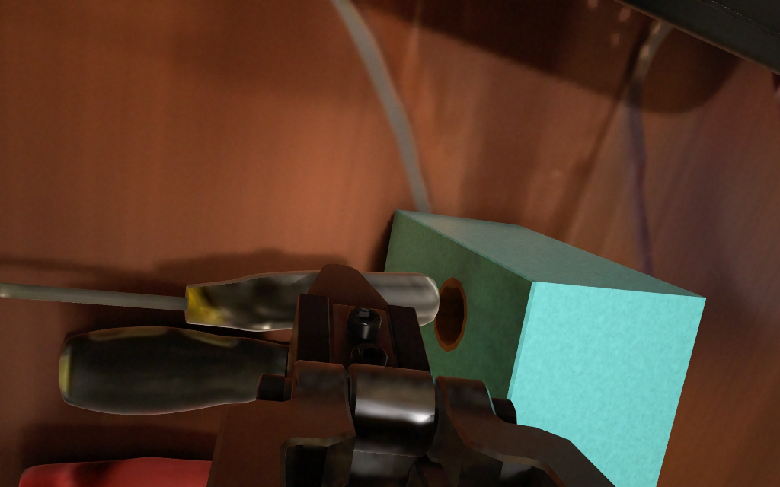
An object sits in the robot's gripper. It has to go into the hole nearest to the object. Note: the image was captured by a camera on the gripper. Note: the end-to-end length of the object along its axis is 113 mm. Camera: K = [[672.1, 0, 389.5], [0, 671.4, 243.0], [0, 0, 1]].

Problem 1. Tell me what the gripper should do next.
Swing the object's back end 3 deg toward the top of the picture, pivoting on its leading end. Shift the object 3.1 mm toward the bottom of the picture and 4.5 mm to the far side. Then push it straight in.
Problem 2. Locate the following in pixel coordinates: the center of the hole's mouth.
[449, 314]
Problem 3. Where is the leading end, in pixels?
[432, 299]
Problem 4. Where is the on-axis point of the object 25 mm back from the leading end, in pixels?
[330, 298]
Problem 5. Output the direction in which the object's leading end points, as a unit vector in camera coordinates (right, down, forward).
[0.92, 0.04, 0.39]
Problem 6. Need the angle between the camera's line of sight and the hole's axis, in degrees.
63 deg
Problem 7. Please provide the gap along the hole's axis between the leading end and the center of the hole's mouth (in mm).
7.1 mm
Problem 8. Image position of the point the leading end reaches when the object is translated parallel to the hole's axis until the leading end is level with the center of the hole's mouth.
[458, 302]
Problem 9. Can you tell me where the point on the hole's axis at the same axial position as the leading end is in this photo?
[423, 312]
